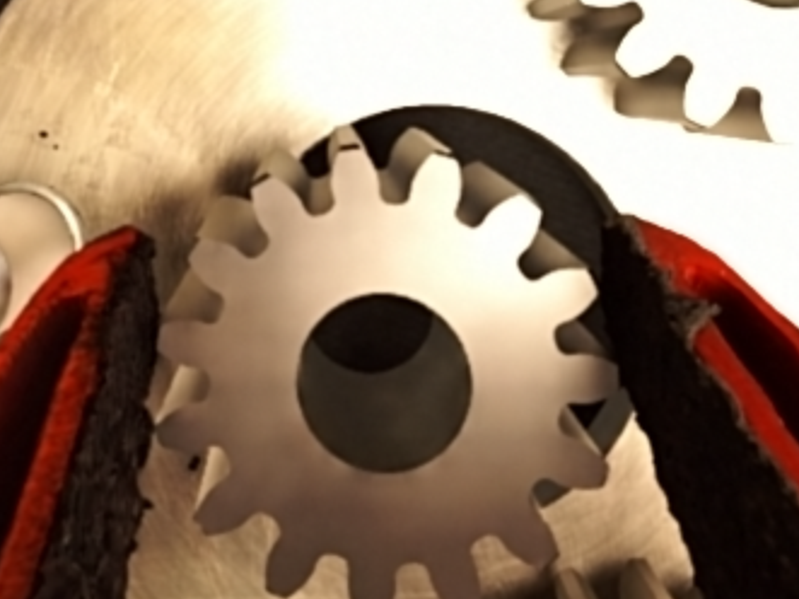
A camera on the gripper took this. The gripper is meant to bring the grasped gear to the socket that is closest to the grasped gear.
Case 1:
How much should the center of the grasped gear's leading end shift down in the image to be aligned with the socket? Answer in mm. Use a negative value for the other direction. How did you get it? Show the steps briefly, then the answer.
Leading end at (368, 305), socket at (439, 310)
Gap along the axis ≈ 8.3 mm
Pushed straight in, it lands at (366, 290)
Its miss has a component of 18.8 px up in the image
Scale that way ≈ 8.28 px/mm
Offset = 18.8 / 8.28 = 2.3 mm
Answer: +2.3
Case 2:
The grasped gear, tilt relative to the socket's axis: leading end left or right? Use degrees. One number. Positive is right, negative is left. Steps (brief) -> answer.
Leading end at (368, 305)
20 mm back along its center line: (379, 362)
If it were straight, that would be at (374, 353)
The difference has a component of 5.2 px right
At about 10.54 px/mm, that's 5.2 / 10.54 = 0.5 mm
Its tail end leans asin(0.5 / 20) = 1° that way, so its leading end points left
Answer: -1
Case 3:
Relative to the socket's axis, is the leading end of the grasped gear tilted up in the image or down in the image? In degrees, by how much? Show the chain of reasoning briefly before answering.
Leading end at (368, 305)
20 mm back along its center line: (379, 362)
If it were straight, that would be at (374, 353)
The difference has a component of 8.8 px down in the image
At about 10.92 px/mm, that's 8.8 / 10.92 = 0.8 mm
Its tail end leans asin(0.8 / 20) = 2° that way, so its leading end points up in the image
Answer: up, 2°
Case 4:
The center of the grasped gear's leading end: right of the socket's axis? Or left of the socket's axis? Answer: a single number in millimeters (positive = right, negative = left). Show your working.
Leading end at (368, 305), socket at (439, 310)
Gap along the axis ≈ 8.3 mm
Pushed straight in, it lands at (366, 290)
Its miss has a component of 73.2 px left
Scale that way ≈ 8.06 px/mm
Offset = 73.2 / 8.06 = 9.1 mm
Answer: -9.1
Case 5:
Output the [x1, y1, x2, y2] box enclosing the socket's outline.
[237, 105, 649, 526]
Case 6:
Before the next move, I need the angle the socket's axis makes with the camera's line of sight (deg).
14°
